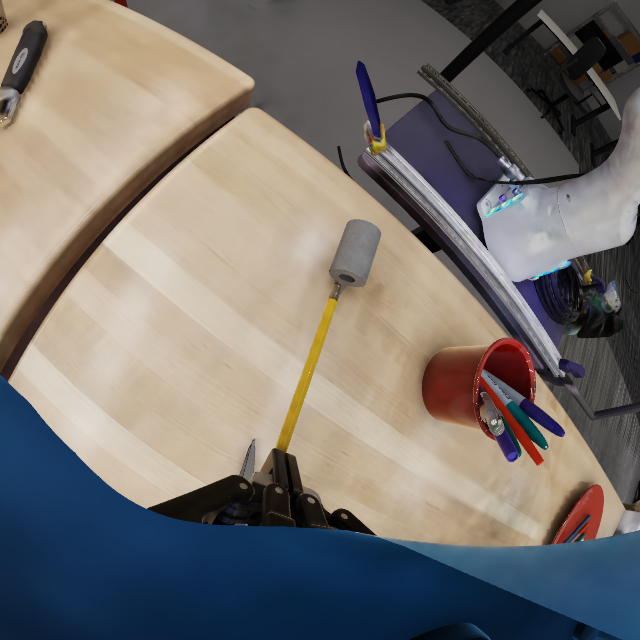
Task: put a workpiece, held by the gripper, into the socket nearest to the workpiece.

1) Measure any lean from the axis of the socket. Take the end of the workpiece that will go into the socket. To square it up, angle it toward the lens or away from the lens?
Toward the lens

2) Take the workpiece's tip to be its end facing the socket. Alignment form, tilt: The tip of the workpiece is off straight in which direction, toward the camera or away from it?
The tip is off straight by 13° away from the camera.
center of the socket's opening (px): [347, 278]
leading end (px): [337, 284]
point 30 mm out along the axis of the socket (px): [334, 314]
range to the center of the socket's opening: 24.6 cm
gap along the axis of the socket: 7.0 mm
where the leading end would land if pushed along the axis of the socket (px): [340, 276]
